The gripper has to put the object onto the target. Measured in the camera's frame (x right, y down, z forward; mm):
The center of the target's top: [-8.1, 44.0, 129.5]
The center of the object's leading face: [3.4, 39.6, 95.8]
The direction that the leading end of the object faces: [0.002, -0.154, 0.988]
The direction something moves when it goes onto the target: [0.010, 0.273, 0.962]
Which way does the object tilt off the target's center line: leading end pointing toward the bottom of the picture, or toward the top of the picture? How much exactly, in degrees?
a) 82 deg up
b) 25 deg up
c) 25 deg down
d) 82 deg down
b
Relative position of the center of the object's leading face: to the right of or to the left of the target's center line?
right
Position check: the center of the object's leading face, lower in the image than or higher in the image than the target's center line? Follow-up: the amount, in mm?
5 mm lower
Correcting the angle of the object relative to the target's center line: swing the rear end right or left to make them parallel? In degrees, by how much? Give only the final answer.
0 deg
